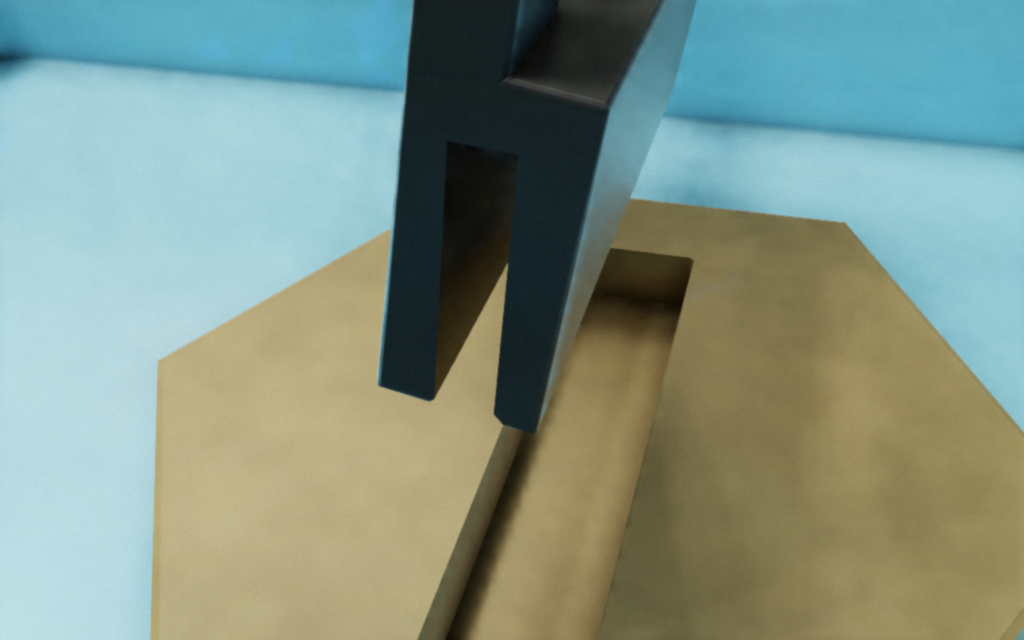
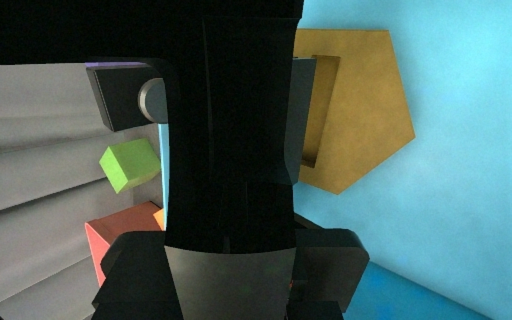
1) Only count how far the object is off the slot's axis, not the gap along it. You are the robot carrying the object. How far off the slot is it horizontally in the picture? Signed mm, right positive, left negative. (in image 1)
-1.1 mm
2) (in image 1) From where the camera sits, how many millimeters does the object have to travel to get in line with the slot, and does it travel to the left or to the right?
1.1 mm, to the right
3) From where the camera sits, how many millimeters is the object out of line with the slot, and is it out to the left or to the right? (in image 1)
1.1 mm, to the left
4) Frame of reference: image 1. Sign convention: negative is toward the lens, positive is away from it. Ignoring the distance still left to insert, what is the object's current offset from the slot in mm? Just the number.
2.0
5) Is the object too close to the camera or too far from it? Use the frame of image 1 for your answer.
Too far
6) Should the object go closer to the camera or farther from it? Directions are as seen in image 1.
Closer
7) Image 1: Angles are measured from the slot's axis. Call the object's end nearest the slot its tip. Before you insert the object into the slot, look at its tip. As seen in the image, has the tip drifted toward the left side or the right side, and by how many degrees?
The left side, 12 degrees
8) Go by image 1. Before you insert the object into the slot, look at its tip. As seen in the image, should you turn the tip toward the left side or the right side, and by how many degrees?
The right side, 12 degrees
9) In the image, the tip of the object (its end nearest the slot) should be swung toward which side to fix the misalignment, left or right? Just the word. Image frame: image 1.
right
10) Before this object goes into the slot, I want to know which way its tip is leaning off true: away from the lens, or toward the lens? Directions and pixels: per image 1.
Toward the lens
